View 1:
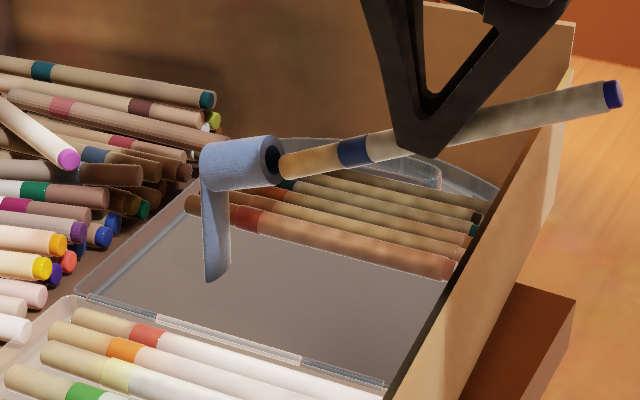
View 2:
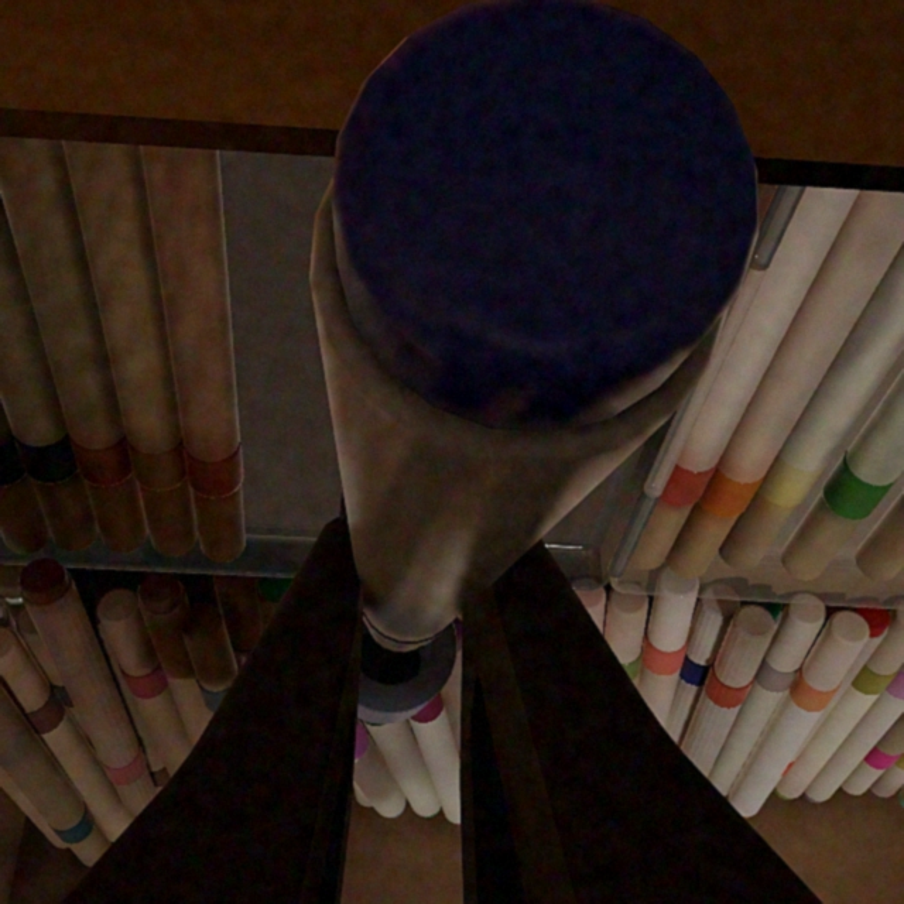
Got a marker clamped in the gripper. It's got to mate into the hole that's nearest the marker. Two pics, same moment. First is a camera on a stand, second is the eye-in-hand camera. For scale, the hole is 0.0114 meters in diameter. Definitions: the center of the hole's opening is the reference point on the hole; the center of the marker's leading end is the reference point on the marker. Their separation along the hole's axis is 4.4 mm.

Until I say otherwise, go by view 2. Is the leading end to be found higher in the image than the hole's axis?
Yes

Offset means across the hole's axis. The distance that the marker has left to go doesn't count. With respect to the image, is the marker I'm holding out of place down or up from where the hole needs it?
up

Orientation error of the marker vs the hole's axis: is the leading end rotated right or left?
Right

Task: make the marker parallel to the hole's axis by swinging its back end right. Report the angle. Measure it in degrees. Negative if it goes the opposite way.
2

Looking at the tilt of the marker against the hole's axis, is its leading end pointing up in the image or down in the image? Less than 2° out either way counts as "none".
Up

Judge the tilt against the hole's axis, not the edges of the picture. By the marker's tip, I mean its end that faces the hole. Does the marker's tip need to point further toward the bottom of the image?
Yes

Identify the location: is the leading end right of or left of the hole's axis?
Right
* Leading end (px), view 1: (284, 167)
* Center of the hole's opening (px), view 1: (273, 159)
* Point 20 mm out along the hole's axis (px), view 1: (318, 154)
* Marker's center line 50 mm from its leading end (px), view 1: (402, 141)
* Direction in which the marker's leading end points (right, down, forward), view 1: [-0.85, 0.17, 0.50]
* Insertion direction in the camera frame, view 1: [-0.87, 0.09, 0.49]
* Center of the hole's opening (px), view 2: (391, 644)
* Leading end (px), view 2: (401, 617)
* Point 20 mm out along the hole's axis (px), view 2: (398, 624)
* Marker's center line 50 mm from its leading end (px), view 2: (414, 578)
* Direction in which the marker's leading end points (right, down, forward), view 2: [-0.07, 0.23, 0.97]
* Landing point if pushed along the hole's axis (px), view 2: (399, 621)
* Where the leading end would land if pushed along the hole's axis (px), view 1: (274, 169)

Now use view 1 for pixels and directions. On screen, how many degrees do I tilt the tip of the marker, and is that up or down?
5°, up
